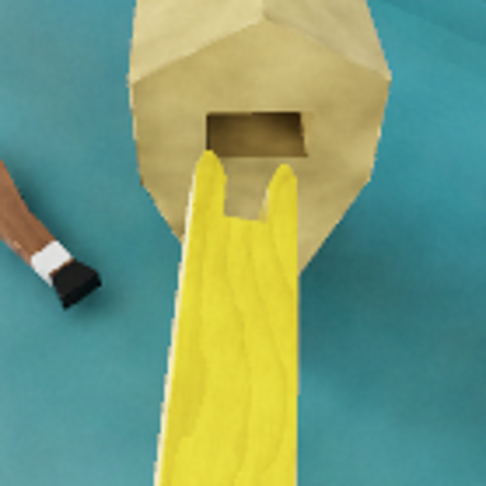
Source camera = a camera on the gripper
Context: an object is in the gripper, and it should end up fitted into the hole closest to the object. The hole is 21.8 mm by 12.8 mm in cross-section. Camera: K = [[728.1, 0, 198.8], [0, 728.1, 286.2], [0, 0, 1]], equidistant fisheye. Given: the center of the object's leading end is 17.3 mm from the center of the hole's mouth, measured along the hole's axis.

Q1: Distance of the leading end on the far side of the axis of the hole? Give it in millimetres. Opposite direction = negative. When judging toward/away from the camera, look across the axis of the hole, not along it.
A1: -8

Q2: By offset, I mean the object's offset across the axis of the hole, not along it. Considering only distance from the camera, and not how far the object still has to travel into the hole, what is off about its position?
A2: It is too close to the camera

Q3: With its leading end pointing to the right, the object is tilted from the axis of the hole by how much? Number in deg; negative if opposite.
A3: 5

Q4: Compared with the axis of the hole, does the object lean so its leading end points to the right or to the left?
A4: right

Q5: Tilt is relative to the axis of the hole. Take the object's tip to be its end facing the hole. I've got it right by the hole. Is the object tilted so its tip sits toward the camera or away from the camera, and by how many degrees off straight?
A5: Tip away from the camera, 2°
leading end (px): (243, 169)
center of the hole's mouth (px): (258, 135)
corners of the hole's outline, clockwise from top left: (205, 113), (313, 112), (308, 156), (206, 158)
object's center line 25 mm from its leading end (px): (237, 276)
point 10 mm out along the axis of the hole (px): (262, 169)
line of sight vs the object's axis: 44°
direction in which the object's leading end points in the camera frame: [0.08, -0.80, 0.60]
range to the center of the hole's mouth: 15.2 cm
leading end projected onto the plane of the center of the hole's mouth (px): (239, 108)
